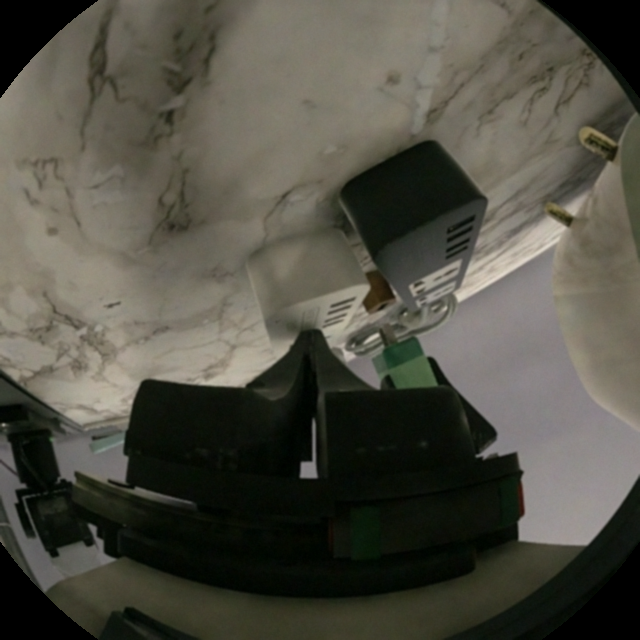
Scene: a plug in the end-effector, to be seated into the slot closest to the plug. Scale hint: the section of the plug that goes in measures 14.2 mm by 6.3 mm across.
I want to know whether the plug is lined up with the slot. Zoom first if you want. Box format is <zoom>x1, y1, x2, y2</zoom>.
<zoom>330, 280, 450, 400</zoom>
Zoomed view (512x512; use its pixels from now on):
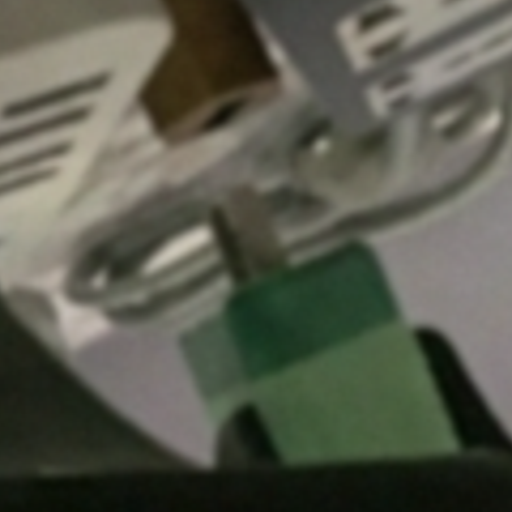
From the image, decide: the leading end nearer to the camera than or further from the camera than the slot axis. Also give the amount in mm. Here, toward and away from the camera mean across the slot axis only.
Unclear from this view: somewhere between 5.0 mm nearer and 10.0 mm further. I'd look again from closer, or from another side.
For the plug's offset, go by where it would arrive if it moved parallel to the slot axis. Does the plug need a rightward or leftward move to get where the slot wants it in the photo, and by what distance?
Rightward, 5.2 mm
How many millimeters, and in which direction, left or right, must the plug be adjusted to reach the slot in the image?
5.2 mm, right
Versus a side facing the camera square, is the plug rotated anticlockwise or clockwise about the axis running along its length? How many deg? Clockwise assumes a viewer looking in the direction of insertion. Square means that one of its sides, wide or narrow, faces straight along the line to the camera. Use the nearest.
clockwise, 19°
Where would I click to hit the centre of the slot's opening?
(223, 114)
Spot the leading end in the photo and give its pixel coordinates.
(226, 195)
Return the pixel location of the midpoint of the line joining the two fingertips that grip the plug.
(304, 406)
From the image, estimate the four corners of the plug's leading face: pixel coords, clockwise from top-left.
(222, 189), (251, 177), (229, 200), (202, 211)
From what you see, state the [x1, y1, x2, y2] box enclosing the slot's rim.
[191, 92, 257, 136]
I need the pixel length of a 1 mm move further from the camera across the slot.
1.3
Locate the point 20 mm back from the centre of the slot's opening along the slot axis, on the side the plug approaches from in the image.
(272, 222)
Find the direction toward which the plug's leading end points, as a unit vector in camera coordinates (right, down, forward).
[-0.35, -0.90, 0.26]
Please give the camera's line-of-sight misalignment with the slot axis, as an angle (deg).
78°
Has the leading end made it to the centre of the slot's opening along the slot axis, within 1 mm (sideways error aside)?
no
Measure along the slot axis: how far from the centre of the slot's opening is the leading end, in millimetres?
13.0 mm
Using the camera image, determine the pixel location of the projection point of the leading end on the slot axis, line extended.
(255, 184)
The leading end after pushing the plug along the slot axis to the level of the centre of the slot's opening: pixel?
(194, 125)
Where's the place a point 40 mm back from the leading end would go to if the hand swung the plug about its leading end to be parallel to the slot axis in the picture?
(322, 418)
